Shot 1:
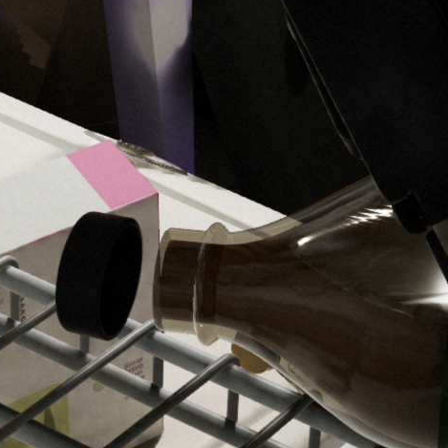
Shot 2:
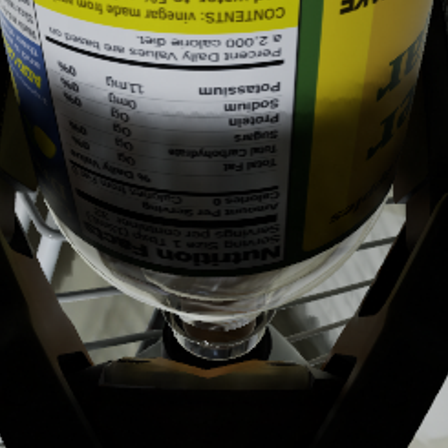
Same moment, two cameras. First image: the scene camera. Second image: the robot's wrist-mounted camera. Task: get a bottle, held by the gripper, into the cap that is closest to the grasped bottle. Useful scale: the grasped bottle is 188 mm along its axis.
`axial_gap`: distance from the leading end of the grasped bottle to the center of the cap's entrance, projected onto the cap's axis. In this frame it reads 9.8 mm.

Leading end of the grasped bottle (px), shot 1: [161, 278]
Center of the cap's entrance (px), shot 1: [120, 279]
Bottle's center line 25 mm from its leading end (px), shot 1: [266, 288]
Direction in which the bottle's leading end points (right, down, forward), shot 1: [-0.97, -0.09, 0.22]
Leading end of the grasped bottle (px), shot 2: [219, 321]
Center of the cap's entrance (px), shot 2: [217, 337]
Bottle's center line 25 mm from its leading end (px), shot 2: [218, 264]
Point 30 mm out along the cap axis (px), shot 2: [231, 264]
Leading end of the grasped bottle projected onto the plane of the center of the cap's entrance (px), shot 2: [215, 343]
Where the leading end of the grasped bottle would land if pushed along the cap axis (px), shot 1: [123, 271]
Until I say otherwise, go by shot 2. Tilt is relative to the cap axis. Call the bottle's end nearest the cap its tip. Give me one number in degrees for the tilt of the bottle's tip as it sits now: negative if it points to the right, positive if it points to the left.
-6°
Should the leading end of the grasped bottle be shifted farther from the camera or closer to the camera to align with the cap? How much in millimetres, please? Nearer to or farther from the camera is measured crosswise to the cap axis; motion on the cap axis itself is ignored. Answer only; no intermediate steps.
2 mm farther
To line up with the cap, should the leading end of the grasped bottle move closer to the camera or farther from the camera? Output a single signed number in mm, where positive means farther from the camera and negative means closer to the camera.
+2
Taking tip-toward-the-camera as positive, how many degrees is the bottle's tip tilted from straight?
-7 degrees
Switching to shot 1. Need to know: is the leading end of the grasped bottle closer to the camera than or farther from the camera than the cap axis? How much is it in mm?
1 mm farther
